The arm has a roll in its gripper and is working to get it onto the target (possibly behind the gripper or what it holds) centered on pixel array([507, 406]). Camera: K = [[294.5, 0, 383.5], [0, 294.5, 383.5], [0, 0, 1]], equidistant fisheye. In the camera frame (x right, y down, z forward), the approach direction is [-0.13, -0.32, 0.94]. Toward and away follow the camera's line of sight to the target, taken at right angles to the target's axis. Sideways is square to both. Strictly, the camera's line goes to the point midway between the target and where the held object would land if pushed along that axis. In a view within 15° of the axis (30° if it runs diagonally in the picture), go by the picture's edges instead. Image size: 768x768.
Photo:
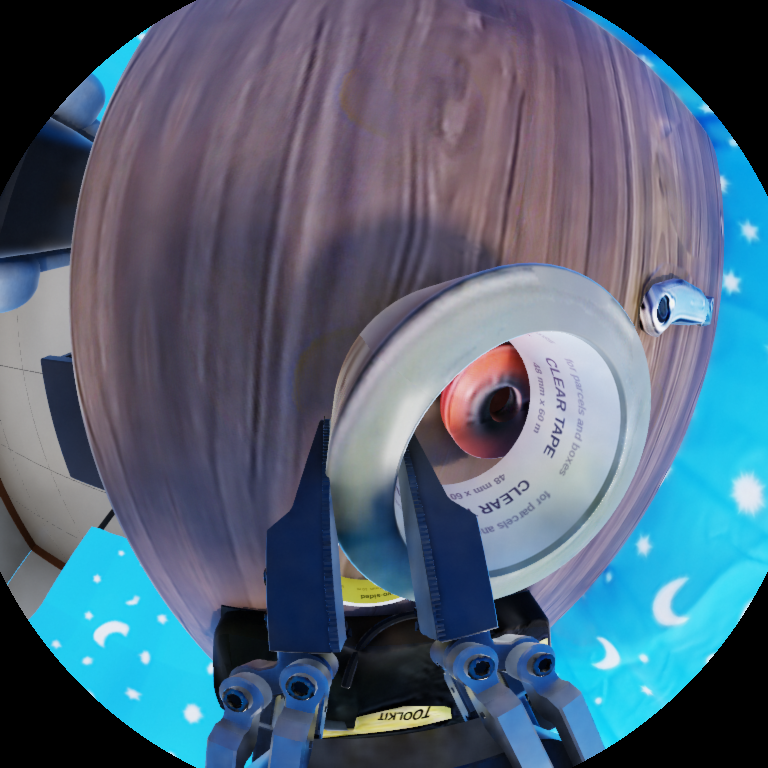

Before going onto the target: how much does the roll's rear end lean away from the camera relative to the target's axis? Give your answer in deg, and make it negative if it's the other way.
-3.9
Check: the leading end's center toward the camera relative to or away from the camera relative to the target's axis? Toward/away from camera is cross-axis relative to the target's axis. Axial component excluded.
toward
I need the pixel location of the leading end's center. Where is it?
(458, 410)
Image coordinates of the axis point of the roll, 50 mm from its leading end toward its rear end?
(512, 457)
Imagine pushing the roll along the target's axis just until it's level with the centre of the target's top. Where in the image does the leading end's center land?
(452, 402)
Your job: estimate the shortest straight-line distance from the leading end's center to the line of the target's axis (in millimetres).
33 mm
